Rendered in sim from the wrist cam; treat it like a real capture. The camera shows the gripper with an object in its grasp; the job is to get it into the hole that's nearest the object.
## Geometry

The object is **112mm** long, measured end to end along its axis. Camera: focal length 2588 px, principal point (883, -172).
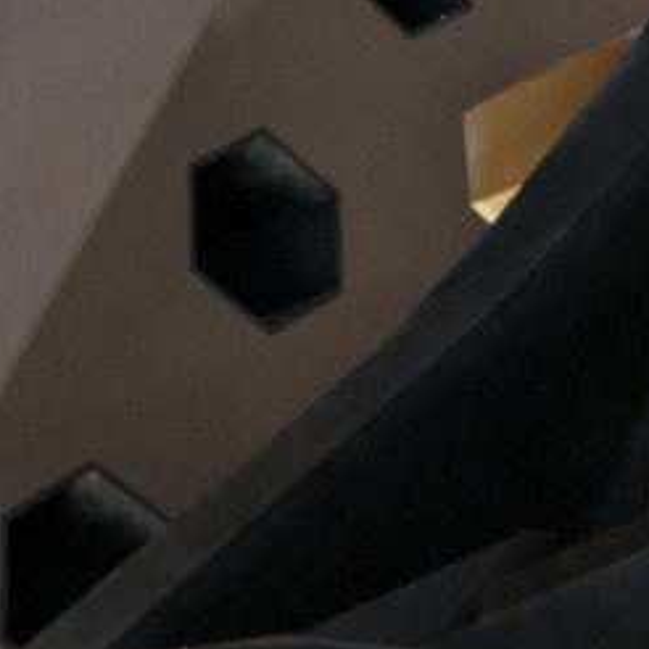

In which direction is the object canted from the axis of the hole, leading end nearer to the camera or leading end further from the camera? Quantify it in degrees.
nearer, 2 degrees
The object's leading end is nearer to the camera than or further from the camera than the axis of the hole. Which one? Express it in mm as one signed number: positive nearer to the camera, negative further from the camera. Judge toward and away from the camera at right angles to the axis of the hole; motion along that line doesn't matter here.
-3
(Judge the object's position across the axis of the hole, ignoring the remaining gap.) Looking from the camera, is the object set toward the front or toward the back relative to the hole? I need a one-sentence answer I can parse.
It is set toward the back.
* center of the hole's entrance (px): (267, 229)
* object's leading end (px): (516, 176)
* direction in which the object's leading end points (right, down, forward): [-0.77, 0.37, 0.52]
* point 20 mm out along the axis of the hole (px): (493, 137)
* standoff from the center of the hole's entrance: 18 mm
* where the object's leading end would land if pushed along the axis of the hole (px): (317, 255)
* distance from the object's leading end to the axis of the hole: 4 mm
